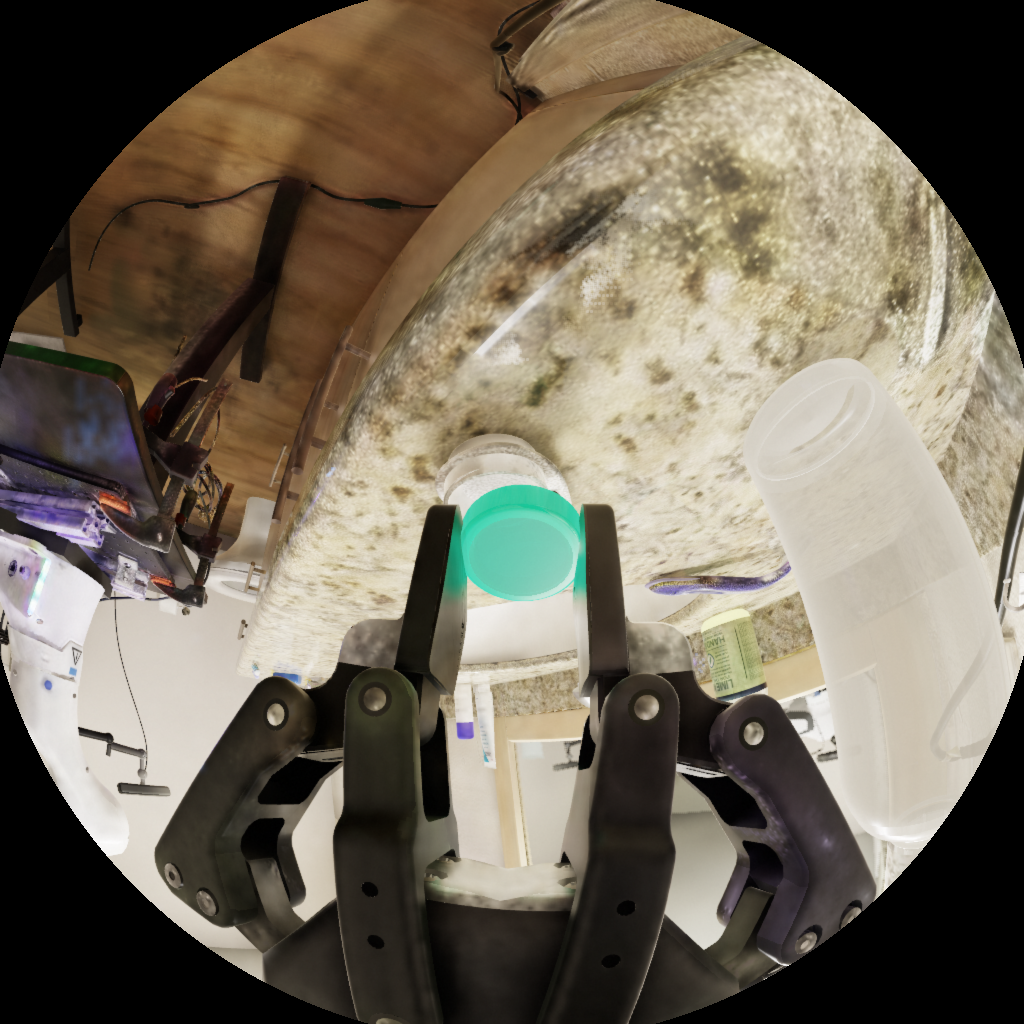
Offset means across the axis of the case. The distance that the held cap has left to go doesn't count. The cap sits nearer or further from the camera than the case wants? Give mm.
Further, 1 mm.
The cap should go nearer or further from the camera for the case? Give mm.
Nearer, 1 mm.
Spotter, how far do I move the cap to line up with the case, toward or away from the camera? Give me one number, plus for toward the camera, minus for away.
+1 mm
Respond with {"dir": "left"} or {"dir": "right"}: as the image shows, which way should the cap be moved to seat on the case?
{"dir": "left"}
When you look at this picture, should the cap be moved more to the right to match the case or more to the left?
left
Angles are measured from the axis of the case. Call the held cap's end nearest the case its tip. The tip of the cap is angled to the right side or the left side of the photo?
It is angled to the right side.
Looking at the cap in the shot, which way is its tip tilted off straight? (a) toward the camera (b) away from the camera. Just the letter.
b
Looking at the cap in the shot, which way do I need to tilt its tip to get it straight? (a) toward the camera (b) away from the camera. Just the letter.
a
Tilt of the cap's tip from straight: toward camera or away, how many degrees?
Away, 25.8°
